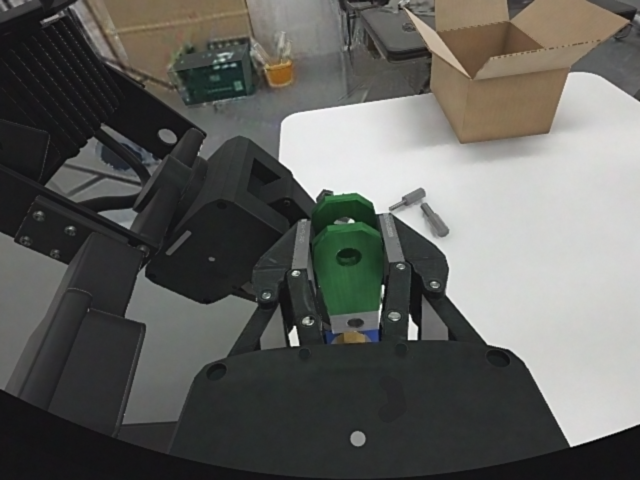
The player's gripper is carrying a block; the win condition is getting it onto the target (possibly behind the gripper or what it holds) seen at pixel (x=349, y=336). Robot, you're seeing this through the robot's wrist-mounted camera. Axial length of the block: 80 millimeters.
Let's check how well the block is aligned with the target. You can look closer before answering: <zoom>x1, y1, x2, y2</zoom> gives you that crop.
<zoom>290, 270, 410, 390</zoom>
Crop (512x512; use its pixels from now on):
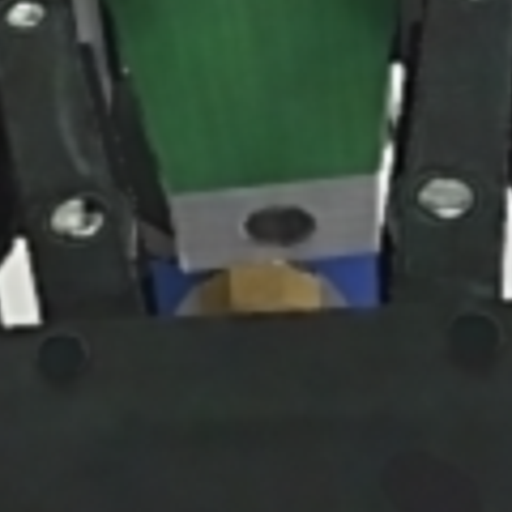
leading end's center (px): [273, 201]
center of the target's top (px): [255, 284]
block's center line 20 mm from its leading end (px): [264, 111]
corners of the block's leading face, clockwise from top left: [172, 150], [360, 131], [382, 255], [181, 275]
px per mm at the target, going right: 6.8
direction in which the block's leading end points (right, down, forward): [0.12, 0.70, 0.70]
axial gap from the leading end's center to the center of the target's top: 26.1 mm
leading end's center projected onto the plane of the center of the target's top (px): [286, 302]
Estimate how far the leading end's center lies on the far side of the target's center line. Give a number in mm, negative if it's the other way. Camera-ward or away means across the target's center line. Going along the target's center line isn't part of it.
-3.5
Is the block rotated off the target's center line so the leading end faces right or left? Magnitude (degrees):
0°
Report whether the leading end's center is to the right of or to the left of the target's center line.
right
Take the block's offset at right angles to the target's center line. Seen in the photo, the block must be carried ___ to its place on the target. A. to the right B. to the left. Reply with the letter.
B
